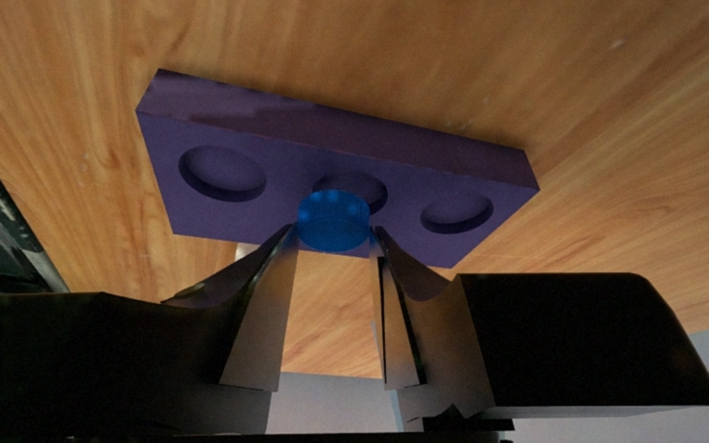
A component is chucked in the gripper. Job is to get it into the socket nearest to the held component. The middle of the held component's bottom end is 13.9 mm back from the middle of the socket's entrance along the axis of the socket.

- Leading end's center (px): (334, 212)
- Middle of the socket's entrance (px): (349, 197)
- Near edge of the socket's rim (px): (350, 170)
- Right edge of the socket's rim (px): (387, 198)
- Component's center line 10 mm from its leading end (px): (333, 232)
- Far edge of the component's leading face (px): (334, 231)
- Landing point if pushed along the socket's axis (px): (334, 187)

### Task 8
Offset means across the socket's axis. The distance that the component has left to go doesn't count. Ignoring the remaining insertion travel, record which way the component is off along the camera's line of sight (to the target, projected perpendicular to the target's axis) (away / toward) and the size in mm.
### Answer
Toward, 7.1 mm

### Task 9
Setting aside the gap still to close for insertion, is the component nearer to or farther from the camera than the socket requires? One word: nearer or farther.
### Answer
nearer

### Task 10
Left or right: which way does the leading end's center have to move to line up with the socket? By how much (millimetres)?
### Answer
Right, 6.6 mm

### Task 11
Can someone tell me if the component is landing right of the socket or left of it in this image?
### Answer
It's landing left of it.
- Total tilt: 1°
